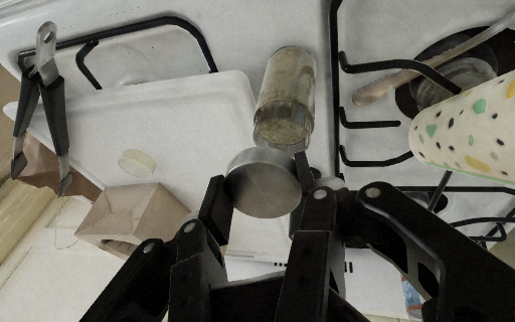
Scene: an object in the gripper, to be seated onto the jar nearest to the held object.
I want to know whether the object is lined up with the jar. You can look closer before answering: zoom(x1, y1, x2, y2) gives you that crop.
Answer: zoom(190, 80, 320, 210)
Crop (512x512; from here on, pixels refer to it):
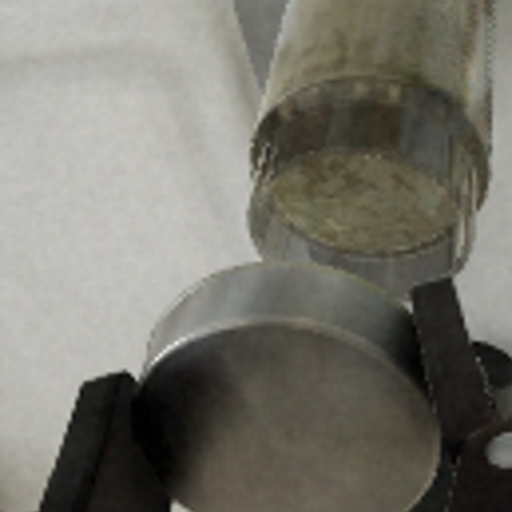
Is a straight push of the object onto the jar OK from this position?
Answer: No. Swing the object's back end 14.2° away from the camera, pivoting on its leading end. Move the object 6.6 mm right and 2.9 mm towards the camera. Then slide it straight on.
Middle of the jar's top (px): (358, 234)
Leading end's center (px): (292, 382)
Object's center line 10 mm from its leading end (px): (284, 427)
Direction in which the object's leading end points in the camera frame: [0.14, -0.60, 0.79]
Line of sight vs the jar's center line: 46.3°
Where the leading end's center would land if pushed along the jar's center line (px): (318, 239)
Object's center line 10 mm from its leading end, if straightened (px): (282, 437)
